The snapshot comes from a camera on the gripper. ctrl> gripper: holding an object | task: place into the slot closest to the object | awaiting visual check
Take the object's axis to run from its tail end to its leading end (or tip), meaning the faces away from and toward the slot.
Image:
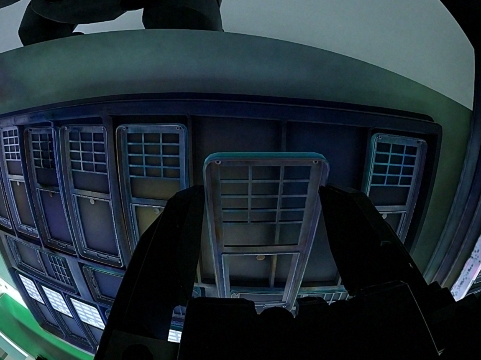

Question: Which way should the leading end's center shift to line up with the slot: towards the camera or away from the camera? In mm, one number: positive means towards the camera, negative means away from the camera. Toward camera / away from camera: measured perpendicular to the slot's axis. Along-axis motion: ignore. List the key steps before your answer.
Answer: Leading end at (260, 253), slot at (235, 215)
Gap along the axis ≈ 34.9 mm
Pushed straight in, it lands at (258, 225)
Its miss has a component of 9.5 px away from the camera
Scale that way ≈ 1.23 px/mm
Offset = 9.5 / 1.23 = 7.7 mm
Answer: 7.7
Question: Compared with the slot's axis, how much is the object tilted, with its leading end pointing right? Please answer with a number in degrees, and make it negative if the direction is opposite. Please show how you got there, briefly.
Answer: Leading end at (260, 253)
10 mm back along its center line: (261, 265)
If it were straight, that would be at (261, 263)
The difference has a component of 0.8 px right
At about 1.79 px/mm, that's 0.8 / 1.79 = 0.4 mm
Its tail end leans asin(0.4 / 10) = 2° that way, so its leading end points left
Answer: -2
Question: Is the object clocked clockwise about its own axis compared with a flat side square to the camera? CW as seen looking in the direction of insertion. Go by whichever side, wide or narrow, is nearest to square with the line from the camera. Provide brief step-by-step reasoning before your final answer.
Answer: Across its leading end, its midline runs from (214, 253) to (305, 250)
Square to the camera, that would run from (215, 256) to (306, 247)
So it's rolled about 6° clockwise
Answer: Yes
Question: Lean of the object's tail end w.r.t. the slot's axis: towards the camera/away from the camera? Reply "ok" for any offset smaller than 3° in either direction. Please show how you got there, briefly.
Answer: If it were straight, the object would be seen about 35° from end-on
It's seen about 48° from end-on
Its tail end leans 48 - 35 = 13° away from the camera, so its leading end points towards the camera
Answer: Away
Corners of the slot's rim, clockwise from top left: (190, 115), (283, 116), (270, 287), (200, 285)
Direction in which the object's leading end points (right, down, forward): [0.00, -0.45, 0.89]
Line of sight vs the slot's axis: 26°
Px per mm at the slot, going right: 1.4
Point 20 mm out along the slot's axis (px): (233, 229)
